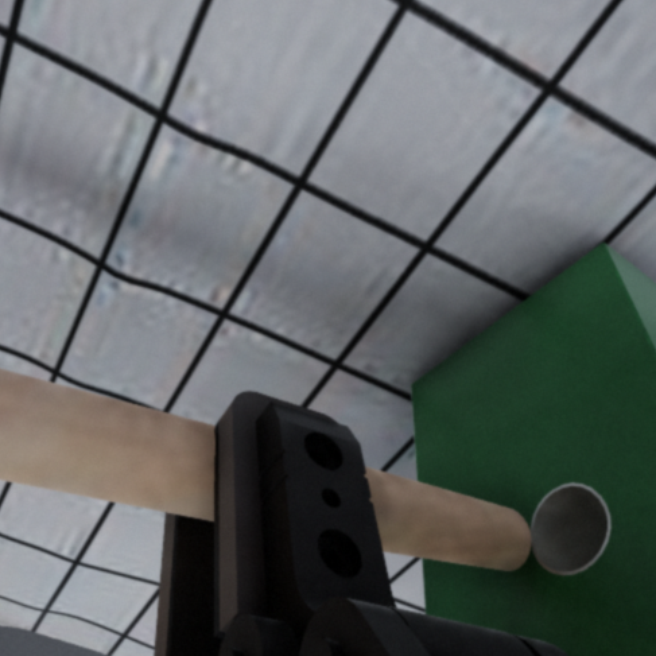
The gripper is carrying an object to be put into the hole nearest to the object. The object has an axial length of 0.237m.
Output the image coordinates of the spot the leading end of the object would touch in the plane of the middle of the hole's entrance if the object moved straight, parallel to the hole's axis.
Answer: (520, 545)
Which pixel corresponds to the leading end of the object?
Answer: (510, 539)
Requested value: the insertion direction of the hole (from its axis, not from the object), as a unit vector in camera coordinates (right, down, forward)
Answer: [0.82, 0.50, 0.28]
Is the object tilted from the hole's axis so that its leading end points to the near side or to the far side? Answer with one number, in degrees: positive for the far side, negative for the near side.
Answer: 5
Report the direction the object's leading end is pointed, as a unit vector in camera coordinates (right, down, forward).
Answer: [0.88, 0.30, 0.37]
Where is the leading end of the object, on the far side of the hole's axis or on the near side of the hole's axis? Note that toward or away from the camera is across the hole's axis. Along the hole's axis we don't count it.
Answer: Far side
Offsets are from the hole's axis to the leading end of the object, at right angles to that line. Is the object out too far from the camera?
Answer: Yes
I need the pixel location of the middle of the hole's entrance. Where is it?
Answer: (567, 527)
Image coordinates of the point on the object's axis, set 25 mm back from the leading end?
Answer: (414, 517)
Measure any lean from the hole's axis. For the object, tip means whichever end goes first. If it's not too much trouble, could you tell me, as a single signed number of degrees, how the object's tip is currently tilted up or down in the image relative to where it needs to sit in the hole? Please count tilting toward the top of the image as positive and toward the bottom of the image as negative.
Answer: +12°
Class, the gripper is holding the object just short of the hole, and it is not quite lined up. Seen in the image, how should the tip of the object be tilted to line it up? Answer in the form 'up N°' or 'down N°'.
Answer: down 12°
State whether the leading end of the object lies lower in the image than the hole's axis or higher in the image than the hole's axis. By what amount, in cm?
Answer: Lower, 0.78 cm
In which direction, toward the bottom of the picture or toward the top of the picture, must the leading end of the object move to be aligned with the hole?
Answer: Up
